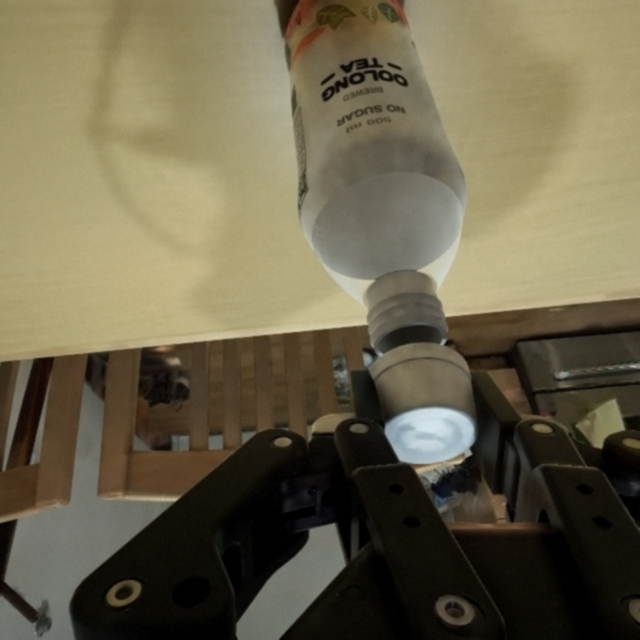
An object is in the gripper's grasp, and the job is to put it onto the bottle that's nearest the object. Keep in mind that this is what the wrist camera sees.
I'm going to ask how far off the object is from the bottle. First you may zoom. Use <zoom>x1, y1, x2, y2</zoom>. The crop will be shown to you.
<zoom>340, 290, 520, 470</zoom>
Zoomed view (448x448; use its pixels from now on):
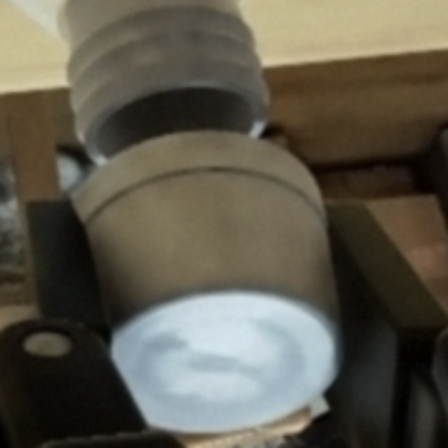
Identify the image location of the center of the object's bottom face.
x=192, y=218
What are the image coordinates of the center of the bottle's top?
x=175, y=131
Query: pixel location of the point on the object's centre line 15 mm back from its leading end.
x=208, y=310
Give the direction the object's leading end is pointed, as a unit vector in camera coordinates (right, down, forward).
[0.01, -0.66, 0.75]
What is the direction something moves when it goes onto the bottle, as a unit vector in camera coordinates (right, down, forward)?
[-0.08, -0.83, 0.56]
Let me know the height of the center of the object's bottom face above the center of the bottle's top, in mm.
12.9
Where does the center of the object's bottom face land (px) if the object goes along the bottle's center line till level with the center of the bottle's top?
x=174, y=134
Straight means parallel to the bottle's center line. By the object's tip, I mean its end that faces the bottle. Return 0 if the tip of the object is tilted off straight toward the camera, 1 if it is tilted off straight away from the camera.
1
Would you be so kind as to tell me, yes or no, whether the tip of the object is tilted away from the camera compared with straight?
Yes
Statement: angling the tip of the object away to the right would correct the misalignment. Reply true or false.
false
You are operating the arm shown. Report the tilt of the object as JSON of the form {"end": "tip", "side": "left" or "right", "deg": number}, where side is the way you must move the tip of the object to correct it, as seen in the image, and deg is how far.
{"end": "tip", "side": "left", "deg": 2}
